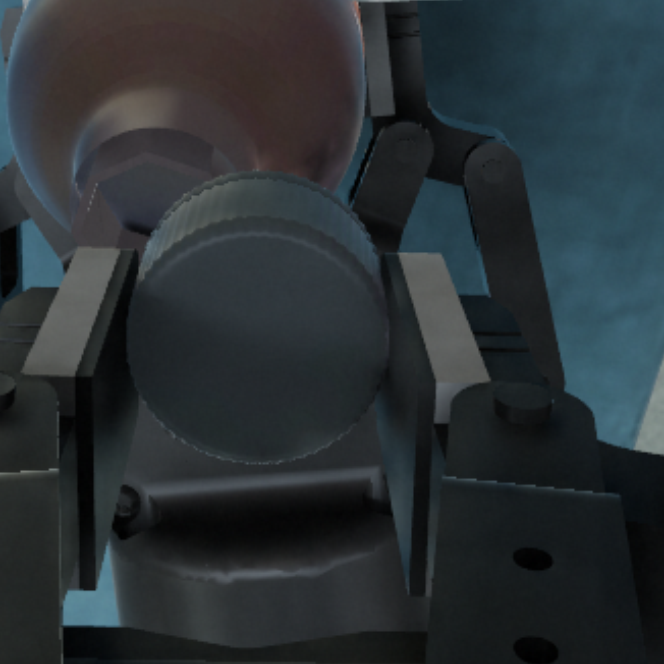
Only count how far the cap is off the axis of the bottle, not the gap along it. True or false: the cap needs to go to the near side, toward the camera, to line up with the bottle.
False
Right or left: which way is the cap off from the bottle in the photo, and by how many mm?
Right, 15.0 mm
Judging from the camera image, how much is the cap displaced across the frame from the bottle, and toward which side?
15.0 mm toward the right
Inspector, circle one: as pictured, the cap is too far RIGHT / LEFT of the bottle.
Right
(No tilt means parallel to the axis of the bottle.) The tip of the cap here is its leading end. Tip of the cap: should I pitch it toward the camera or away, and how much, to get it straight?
Toward, 9°
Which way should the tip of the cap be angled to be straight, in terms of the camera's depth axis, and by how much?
Toward the camera, 9°
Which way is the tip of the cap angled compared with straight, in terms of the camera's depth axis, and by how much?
Away from the camera, 9°
